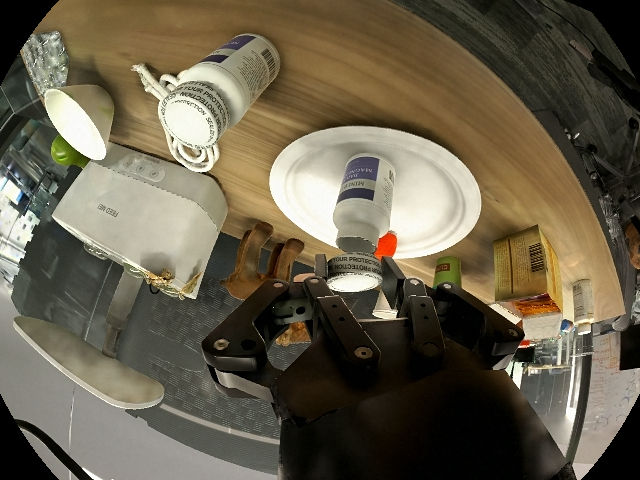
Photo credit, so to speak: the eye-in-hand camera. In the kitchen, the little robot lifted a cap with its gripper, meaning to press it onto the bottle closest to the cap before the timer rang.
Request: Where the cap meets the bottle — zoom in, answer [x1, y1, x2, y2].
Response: [290, 180, 400, 290]
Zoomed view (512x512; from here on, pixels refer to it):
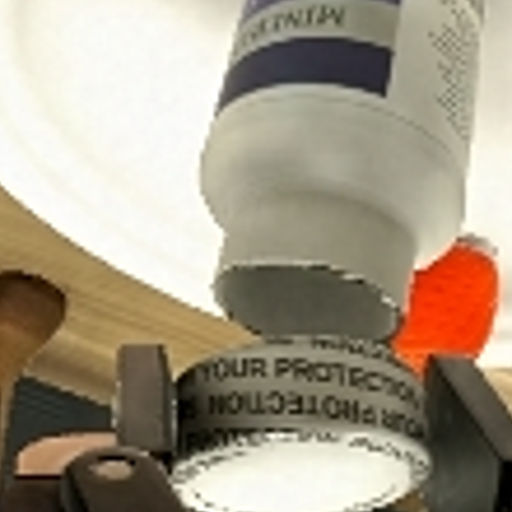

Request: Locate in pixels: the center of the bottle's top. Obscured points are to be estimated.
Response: [307, 310]

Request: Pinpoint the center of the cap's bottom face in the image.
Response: [292, 389]

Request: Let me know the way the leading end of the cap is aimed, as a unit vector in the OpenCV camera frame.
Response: [0.00, -0.87, 0.50]

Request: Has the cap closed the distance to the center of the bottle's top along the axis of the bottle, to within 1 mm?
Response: No

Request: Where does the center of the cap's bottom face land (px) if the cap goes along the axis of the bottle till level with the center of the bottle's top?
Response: [311, 299]

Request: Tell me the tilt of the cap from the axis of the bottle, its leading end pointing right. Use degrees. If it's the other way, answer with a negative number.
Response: -15

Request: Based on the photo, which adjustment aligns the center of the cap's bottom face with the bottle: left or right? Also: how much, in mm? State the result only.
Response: 0 mm

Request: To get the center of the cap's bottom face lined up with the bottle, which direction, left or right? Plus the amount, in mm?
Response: 0 mm

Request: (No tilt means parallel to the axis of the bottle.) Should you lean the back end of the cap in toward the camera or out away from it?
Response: away

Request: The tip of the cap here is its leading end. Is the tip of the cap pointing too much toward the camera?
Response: No

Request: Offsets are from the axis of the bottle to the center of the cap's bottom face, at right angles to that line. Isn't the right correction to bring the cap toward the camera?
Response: No

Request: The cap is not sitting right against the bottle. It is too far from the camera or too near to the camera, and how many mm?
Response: Too near to the camera, by 4 mm.
